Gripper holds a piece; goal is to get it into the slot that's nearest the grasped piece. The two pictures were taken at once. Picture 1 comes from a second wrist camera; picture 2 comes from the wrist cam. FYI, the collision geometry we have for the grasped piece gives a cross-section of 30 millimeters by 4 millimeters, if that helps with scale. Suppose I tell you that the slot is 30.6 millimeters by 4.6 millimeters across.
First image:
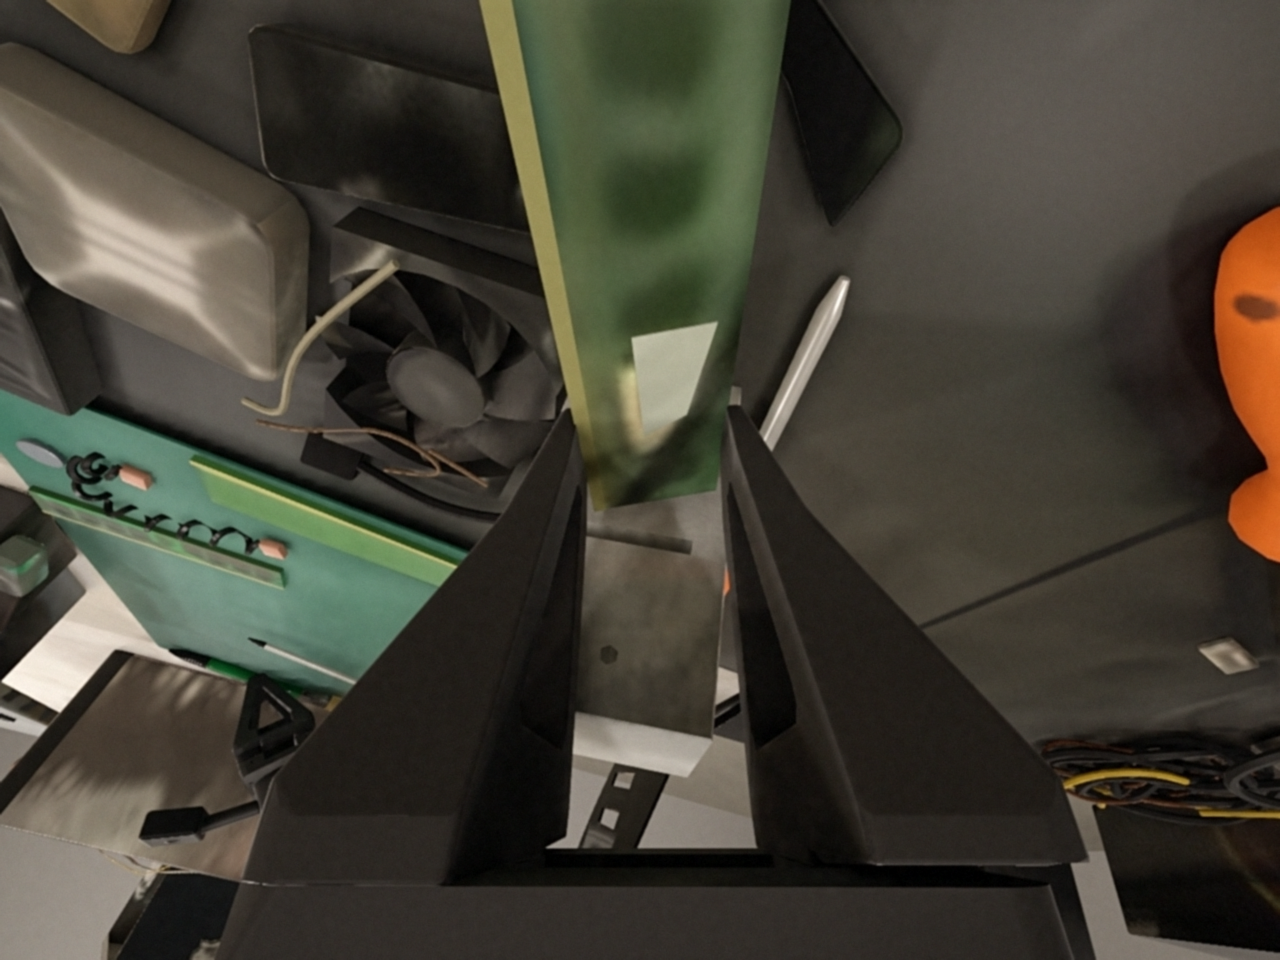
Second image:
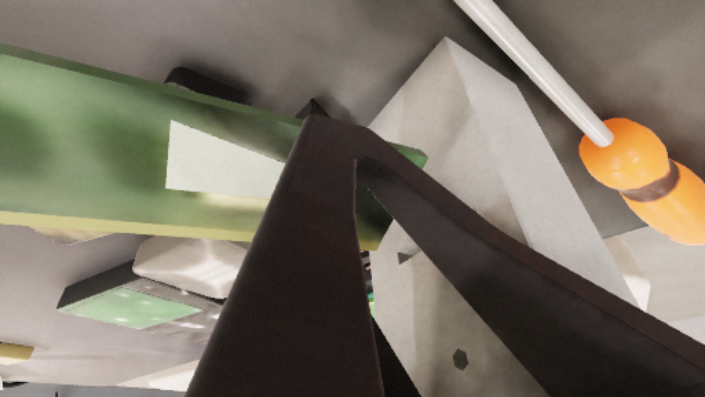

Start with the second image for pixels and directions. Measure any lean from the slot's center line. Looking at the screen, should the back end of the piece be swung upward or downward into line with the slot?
upward

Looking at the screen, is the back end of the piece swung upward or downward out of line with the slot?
downward

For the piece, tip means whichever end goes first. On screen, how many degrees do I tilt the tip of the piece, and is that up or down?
8°, down

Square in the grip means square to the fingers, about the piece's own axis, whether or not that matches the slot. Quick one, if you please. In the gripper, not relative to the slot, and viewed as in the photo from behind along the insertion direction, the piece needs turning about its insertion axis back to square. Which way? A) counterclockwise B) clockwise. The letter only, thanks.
B

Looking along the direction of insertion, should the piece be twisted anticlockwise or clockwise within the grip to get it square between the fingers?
clockwise

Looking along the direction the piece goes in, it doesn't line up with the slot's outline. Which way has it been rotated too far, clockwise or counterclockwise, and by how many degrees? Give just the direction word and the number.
counterclockwise 20

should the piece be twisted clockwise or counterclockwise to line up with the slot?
clockwise

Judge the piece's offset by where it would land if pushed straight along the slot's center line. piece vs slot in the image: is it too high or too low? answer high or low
high
